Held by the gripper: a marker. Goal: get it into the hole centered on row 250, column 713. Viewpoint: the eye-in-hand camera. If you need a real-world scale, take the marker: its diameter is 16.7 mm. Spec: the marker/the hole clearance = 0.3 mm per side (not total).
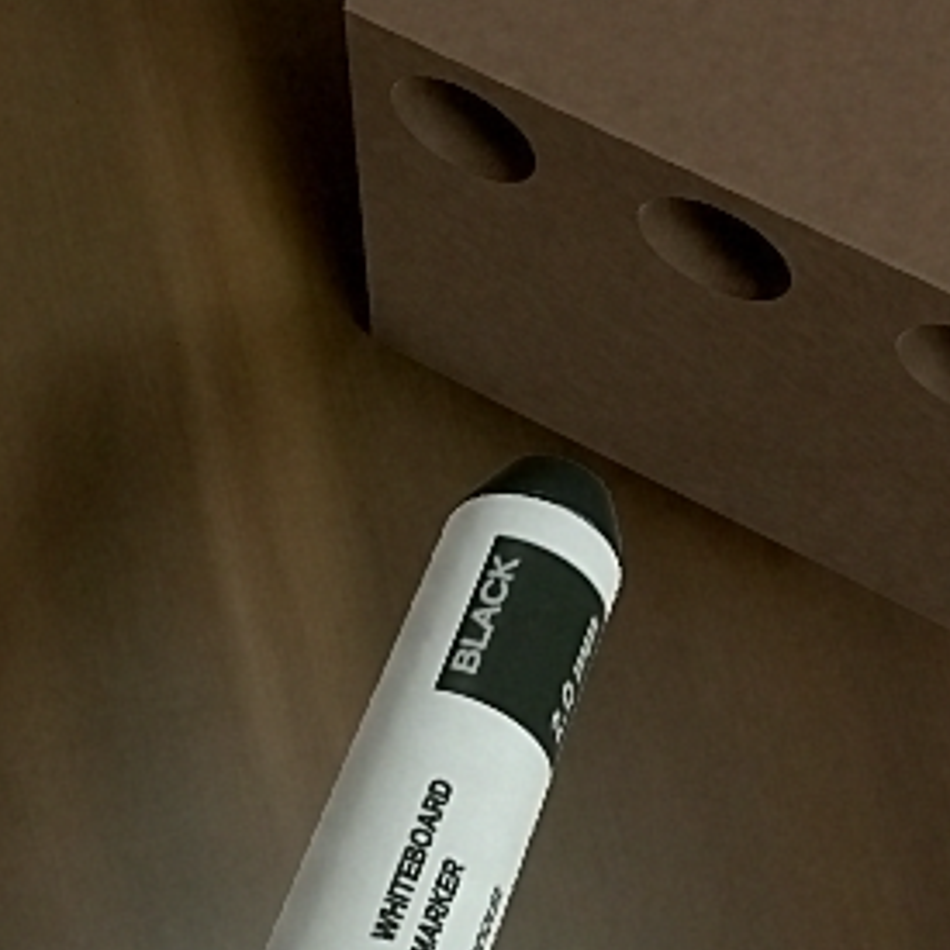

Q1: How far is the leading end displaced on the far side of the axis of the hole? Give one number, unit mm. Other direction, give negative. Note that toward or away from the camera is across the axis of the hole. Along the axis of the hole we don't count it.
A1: -13.1

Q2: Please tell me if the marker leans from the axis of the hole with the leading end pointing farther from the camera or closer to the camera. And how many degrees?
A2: 19° farther

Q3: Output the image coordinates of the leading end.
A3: (557,489)

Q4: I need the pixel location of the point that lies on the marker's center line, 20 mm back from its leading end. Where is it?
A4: (492,658)

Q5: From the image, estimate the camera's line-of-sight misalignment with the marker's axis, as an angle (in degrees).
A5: 53

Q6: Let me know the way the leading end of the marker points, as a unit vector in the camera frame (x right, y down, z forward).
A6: [0.35, -0.75, 0.56]

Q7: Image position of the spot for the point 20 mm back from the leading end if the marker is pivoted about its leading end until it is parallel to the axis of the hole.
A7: (454,671)

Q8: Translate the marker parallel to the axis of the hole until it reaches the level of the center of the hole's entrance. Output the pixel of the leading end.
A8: (728,189)
